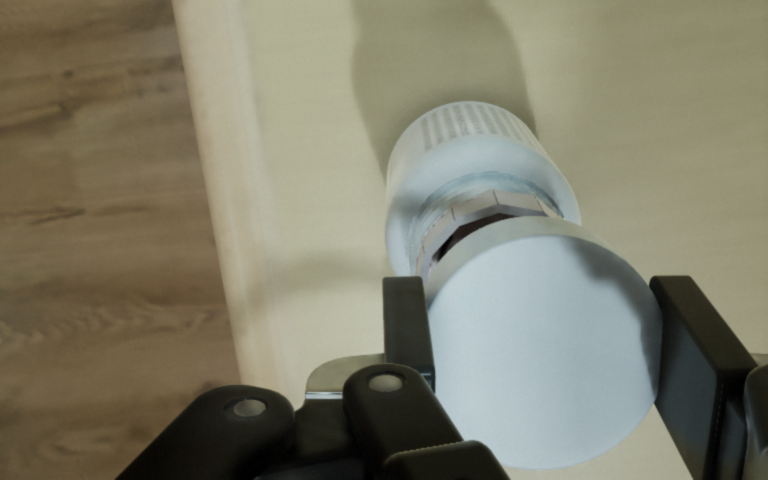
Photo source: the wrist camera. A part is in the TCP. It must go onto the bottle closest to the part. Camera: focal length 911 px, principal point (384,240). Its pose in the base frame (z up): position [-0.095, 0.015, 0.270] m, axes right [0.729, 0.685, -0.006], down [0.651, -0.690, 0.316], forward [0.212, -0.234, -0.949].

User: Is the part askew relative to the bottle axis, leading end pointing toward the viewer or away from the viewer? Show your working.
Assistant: Leading end at (529,327)
10 mm back along its center line: (537,344)
If it were straight, that would be at (537,350)
The difference has a component of 5.1 px toward the viewer
At about 4.95 px/mm, that's 5.1 / 4.95 = 1.0 mm
Its tail end leans asin(1.0 / 10) = 6° that way, so its leading end points away from the viewer
Answer: Away

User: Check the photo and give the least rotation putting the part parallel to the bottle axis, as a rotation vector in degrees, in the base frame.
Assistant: [4, 4, 0]

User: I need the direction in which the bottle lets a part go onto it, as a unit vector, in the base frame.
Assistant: [0.00, 0.00, -1.00]

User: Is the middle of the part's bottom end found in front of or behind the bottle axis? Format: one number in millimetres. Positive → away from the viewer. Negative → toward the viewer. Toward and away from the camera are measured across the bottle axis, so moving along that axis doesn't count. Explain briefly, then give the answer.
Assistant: Leading end at (529,327), bottle at (502,286)
Gap along the axis ≈ 25.4 mm
Pushed straight on, it lands at (512,280)
Its miss has a component of 2.6 px toward the viewer
Scale that way ≈ 4.21 px/mm
Offset = 2.6 / 4.21 = 0.6 mm
Answer: -0.6

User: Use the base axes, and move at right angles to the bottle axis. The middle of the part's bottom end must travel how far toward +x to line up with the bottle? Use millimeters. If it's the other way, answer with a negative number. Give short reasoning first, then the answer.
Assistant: Move to the right ≈ -2.4 mm, along [0.45, 0.89, 0.00]
Move away from the viewer ≈ 0.6 mm, along [0.89, -0.45, 0.00]
x: -2.4 × 0.45 + 0.6 × 0.89 = -0.5 mm
Answer: -0.5
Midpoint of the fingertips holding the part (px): (533,321)
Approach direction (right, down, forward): [0.01, -0.32, 0.95]
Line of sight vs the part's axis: 20 degrees
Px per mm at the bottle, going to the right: 4.6
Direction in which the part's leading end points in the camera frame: [0.01, -0.21, 0.98]
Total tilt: 6 degrees
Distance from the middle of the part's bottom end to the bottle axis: 2.5 mm
